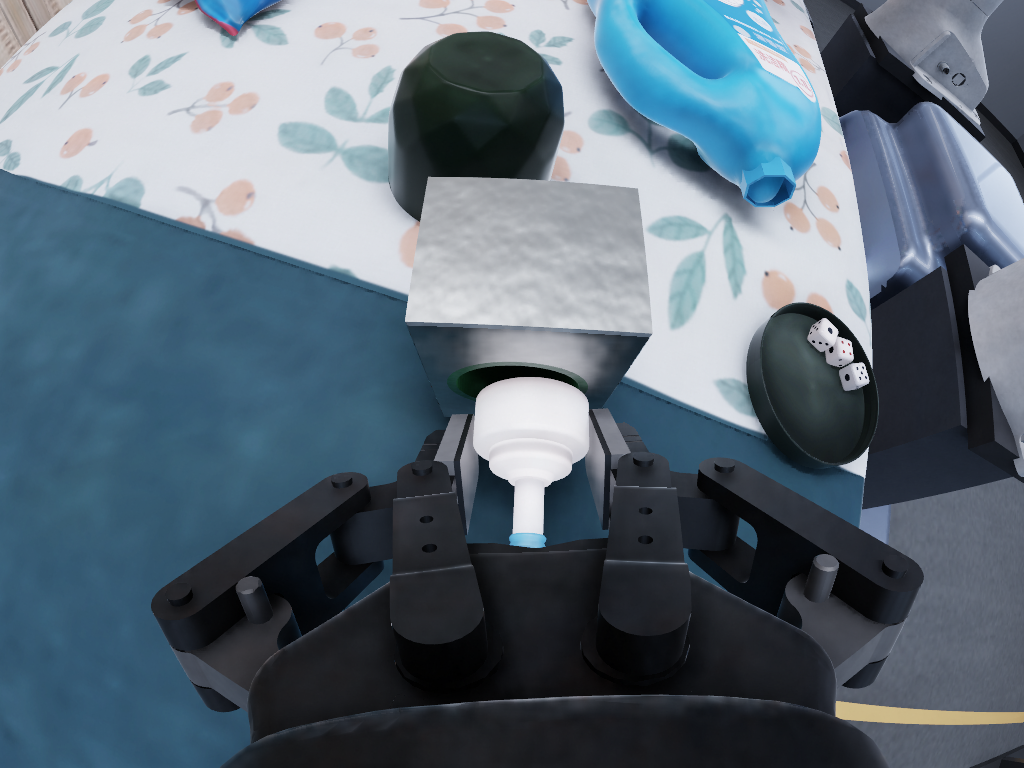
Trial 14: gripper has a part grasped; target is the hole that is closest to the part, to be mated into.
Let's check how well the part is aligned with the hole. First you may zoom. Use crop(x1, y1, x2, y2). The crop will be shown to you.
crop(360, 350, 650, 640)
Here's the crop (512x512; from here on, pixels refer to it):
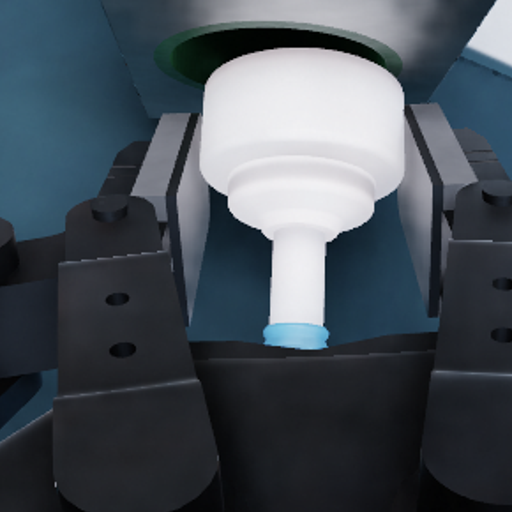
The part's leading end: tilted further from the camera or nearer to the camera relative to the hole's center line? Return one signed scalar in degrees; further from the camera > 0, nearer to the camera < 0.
11
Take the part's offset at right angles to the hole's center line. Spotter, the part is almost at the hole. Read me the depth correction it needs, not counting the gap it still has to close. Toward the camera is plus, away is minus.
+5.6 mm
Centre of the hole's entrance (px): (277, 66)
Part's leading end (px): (303, 96)
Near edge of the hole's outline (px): (277, 27)
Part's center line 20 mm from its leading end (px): (301, 202)
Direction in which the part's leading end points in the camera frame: [0.04, -0.87, 0.50]
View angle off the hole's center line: 72°
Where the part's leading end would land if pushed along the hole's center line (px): (304, 77)
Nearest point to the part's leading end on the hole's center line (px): (276, 86)
